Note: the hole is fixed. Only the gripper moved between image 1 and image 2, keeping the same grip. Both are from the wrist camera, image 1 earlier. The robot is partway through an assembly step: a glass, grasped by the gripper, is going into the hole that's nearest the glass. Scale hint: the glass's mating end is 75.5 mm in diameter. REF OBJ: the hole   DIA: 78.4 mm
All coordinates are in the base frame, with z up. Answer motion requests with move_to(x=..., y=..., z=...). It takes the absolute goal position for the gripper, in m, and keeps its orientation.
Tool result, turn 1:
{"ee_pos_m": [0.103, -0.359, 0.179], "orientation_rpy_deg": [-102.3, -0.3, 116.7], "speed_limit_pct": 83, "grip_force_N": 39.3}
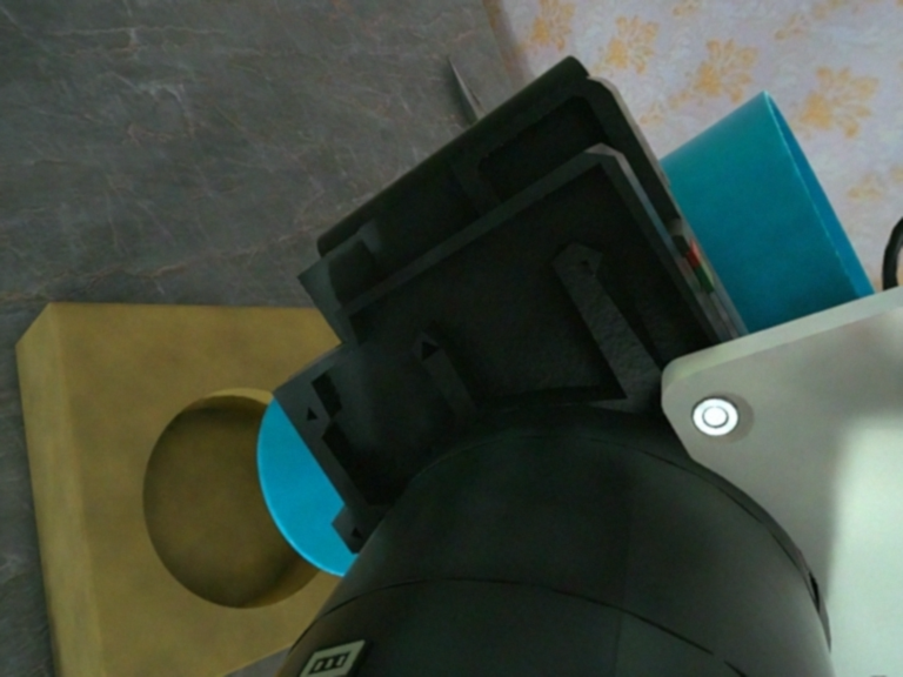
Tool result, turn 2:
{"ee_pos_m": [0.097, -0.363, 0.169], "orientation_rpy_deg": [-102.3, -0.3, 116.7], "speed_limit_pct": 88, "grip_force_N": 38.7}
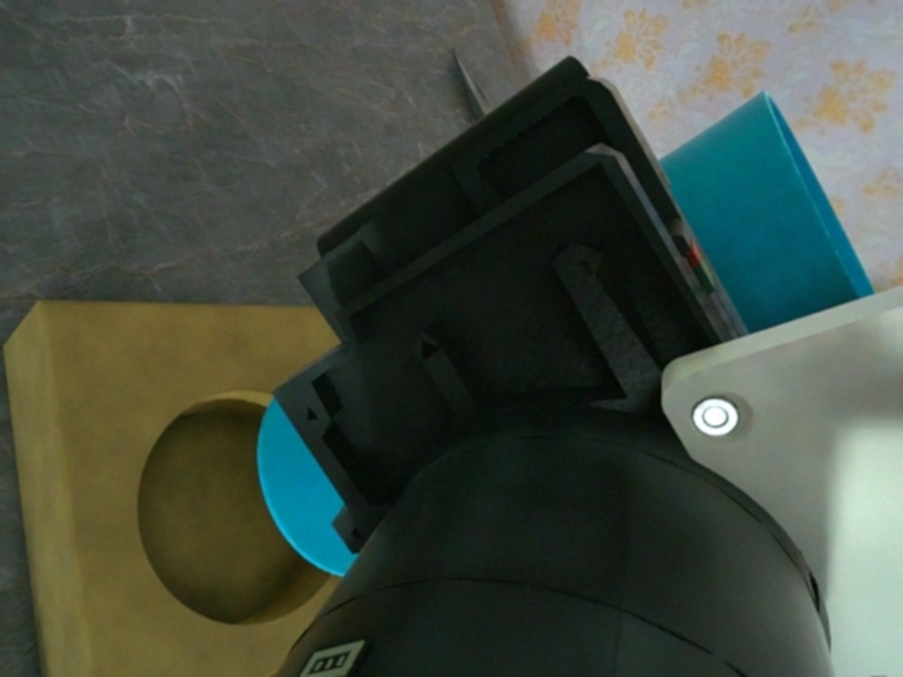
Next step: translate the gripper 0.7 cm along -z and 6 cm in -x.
move_to(x=0.037, y=-0.363, z=0.162)
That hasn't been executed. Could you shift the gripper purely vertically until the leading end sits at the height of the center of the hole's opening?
move_to(x=0.097, y=-0.363, z=0.151)
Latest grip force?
38.7 N
